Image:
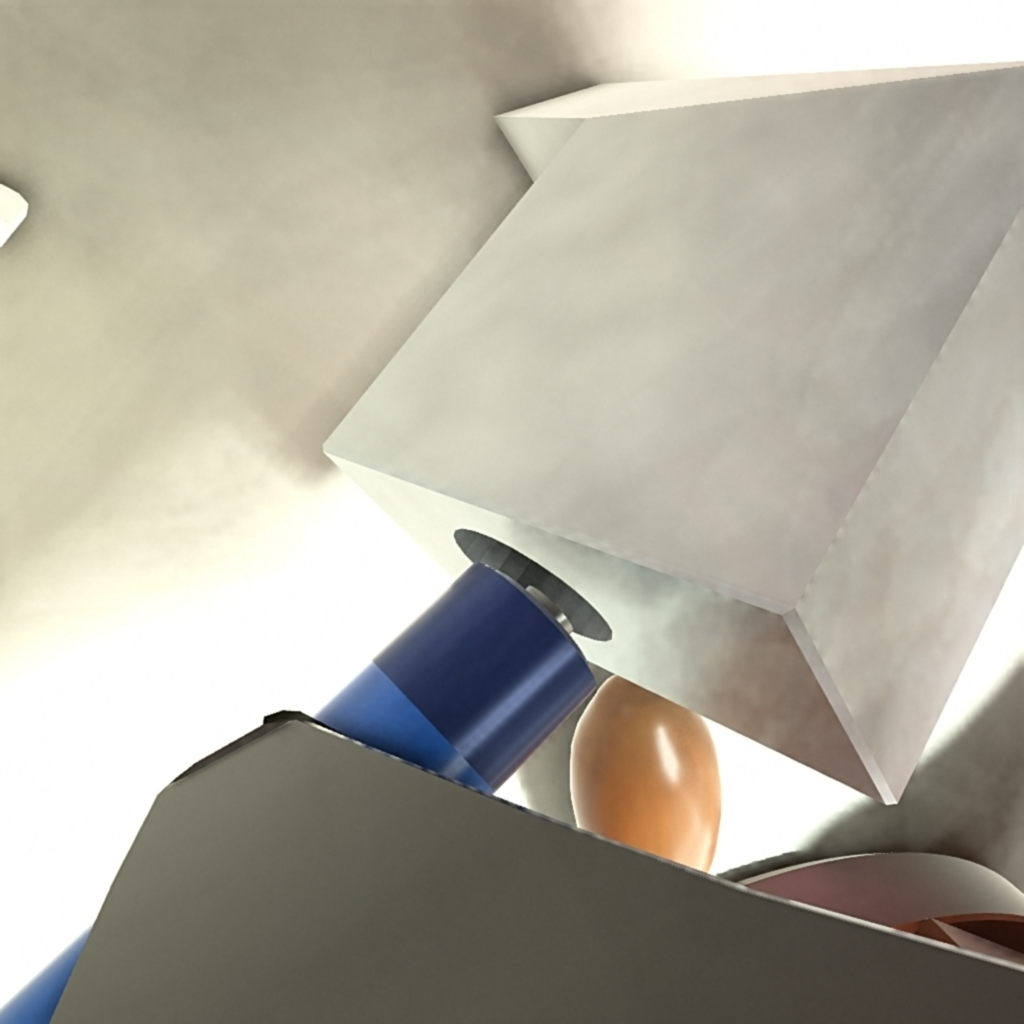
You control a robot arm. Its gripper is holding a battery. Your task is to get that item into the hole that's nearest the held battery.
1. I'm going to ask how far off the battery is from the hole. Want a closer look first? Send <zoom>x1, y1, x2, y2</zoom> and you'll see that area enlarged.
<zoom>170, 390, 760, 980</zoom>
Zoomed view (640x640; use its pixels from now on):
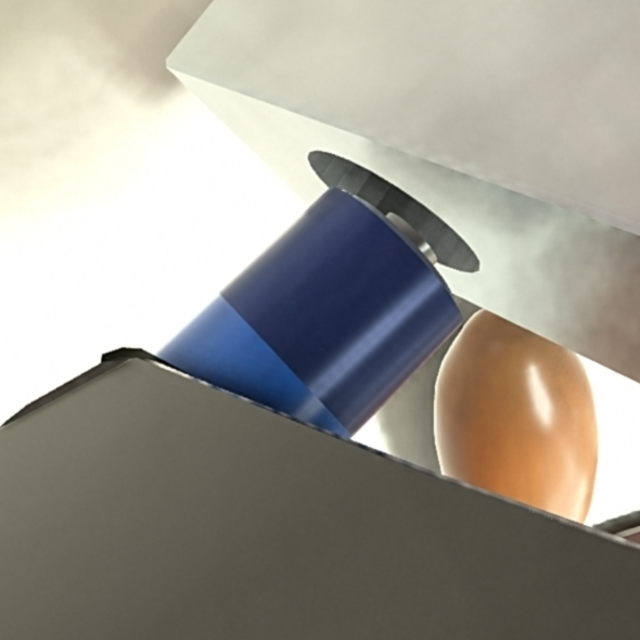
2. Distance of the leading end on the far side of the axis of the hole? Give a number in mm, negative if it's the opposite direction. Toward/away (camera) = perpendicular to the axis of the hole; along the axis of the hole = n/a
-9
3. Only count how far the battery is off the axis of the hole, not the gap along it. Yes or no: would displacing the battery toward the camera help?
No
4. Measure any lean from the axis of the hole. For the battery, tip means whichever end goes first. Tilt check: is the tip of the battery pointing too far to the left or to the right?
right
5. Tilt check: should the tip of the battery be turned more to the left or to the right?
left
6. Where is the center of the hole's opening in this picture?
[392, 213]
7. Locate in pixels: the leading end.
[412, 237]
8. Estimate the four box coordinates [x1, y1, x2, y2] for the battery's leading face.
[357, 179, 470, 294]
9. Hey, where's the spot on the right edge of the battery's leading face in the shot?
[468, 294]
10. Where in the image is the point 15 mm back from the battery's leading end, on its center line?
[267, 380]
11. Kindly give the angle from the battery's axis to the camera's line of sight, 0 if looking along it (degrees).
79°
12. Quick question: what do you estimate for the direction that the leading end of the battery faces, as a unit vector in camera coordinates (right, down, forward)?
[0.71, -0.66, 0.24]
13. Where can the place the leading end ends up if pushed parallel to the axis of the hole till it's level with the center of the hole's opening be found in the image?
[431, 209]
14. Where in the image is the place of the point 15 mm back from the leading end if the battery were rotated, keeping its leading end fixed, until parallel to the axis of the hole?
[299, 408]
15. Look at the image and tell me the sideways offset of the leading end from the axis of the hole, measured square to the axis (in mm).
9 mm
